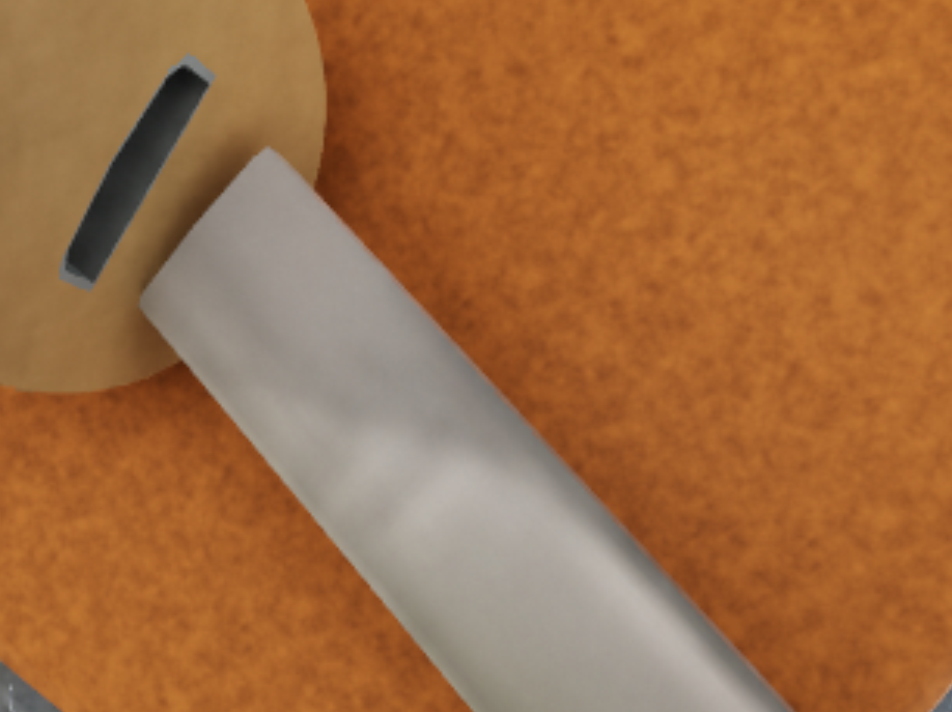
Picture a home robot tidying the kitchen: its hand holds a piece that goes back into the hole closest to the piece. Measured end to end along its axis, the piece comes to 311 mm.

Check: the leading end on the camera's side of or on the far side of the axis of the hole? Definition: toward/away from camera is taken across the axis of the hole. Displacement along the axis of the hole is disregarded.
far side
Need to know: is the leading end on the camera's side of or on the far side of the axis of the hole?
far side
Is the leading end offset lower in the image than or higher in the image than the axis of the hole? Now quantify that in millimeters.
0 mm
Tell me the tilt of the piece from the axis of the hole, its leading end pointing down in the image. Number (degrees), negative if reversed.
-11.7
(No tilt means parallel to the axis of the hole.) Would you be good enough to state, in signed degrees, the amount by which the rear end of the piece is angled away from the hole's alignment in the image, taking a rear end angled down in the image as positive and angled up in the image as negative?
+11.7°
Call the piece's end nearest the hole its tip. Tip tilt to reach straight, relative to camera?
10.0° away from the camera.
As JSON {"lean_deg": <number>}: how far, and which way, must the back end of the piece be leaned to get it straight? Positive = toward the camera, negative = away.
{"lean_deg": 10.0}
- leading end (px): (205, 229)
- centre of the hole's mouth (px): (131, 174)
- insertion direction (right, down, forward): [-0.72, -0.57, 0.40]
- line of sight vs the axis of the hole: 40.2 deg
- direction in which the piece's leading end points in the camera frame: [-0.64, -0.74, 0.21]
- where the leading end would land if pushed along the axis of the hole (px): (187, 216)
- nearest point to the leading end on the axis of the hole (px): (150, 187)
